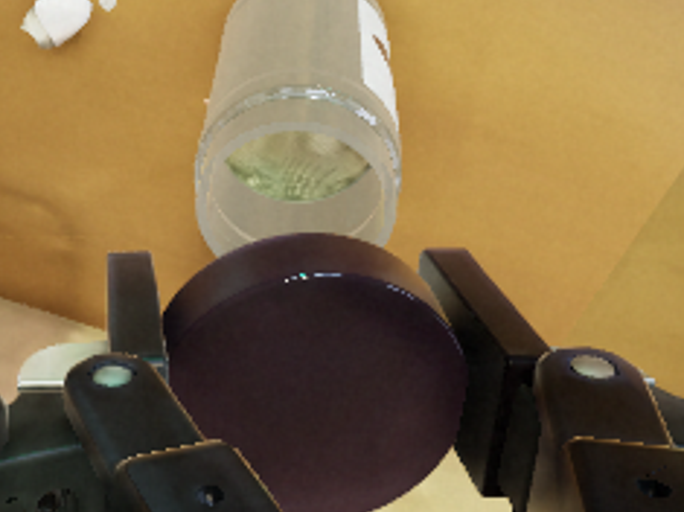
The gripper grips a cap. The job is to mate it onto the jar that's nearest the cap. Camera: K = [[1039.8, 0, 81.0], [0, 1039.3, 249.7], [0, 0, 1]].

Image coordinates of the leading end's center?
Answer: (296, 361)
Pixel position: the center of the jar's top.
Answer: (294, 209)
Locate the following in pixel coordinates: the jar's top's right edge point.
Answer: (397, 213)
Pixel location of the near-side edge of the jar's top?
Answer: (298, 120)
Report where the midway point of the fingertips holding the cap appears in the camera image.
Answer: (279, 302)
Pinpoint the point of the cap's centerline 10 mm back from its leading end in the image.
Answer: (308, 402)
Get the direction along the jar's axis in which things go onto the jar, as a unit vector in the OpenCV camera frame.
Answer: [0.19, -0.55, 0.81]
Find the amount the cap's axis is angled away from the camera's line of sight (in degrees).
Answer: 36
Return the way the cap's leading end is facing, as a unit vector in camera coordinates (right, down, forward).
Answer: [0.01, -0.48, 0.88]
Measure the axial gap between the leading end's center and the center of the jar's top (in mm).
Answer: 54.1
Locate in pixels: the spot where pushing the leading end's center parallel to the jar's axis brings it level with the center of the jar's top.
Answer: (303, 182)
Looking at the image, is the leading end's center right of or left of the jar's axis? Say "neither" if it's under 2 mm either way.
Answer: neither
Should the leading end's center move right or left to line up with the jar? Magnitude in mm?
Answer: 1.5 mm left
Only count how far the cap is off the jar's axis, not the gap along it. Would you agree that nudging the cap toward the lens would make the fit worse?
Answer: Yes
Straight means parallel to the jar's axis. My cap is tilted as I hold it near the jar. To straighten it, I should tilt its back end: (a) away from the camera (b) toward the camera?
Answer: a
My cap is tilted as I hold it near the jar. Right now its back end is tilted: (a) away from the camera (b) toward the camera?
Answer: b
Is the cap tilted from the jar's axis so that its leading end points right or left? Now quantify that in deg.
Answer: 11° left
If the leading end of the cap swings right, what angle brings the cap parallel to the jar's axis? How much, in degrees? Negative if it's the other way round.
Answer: +11
